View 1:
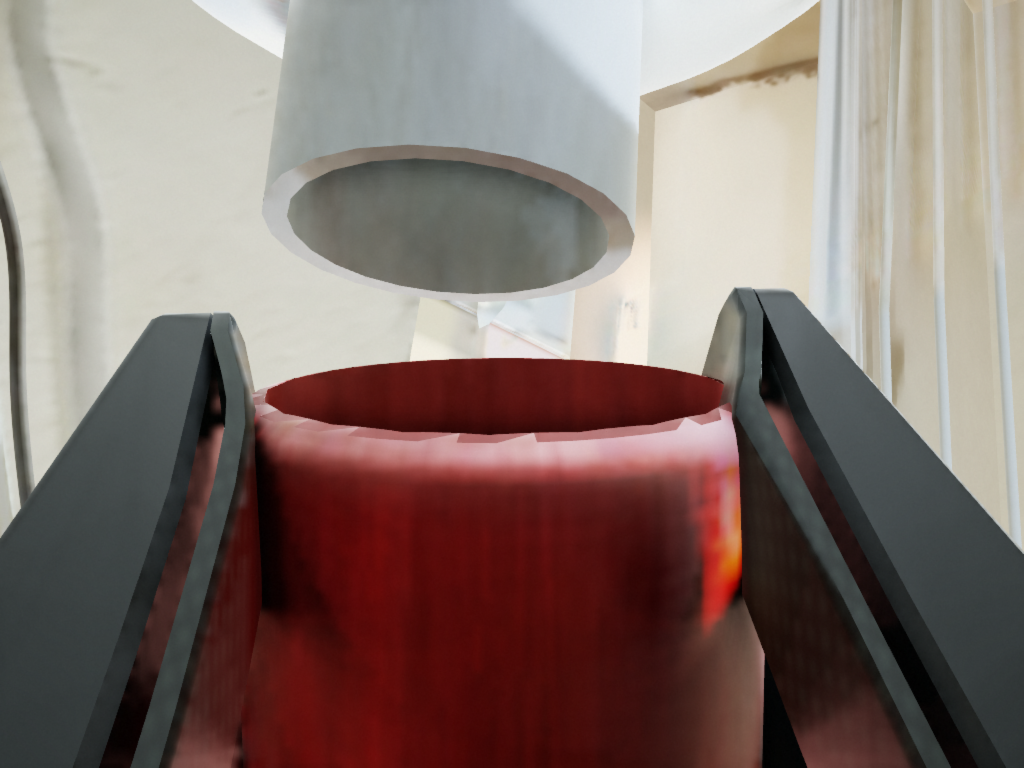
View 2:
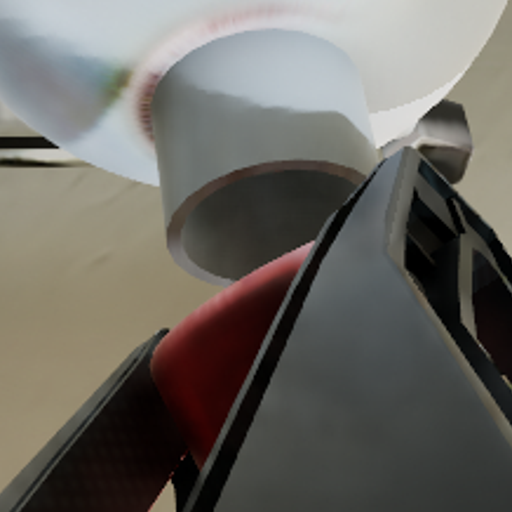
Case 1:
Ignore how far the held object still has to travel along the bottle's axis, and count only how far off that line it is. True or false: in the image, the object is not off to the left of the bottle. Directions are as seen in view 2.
False

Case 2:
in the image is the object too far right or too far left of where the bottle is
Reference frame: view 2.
too far left

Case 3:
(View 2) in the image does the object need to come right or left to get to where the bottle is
right

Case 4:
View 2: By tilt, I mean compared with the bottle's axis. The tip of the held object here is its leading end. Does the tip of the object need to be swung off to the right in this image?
Yes.

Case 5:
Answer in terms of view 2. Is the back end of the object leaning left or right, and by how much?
Right, 18.7°

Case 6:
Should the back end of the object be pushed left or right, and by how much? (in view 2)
Left, 18.7°

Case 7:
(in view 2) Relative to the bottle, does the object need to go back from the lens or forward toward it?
Back from the lens, 7 mm.

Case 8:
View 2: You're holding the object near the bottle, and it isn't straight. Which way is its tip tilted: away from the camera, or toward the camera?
toward

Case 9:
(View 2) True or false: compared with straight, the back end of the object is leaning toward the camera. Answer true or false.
false
